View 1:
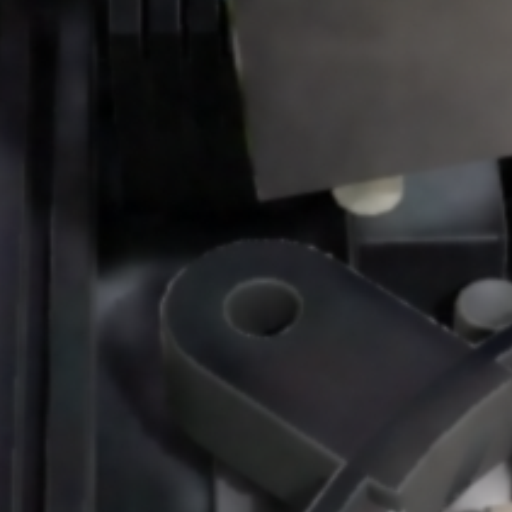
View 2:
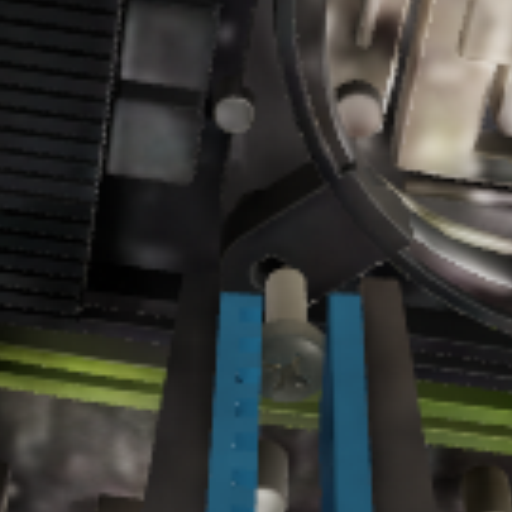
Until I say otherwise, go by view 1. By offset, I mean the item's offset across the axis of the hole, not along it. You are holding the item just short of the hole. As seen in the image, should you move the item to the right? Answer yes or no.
No
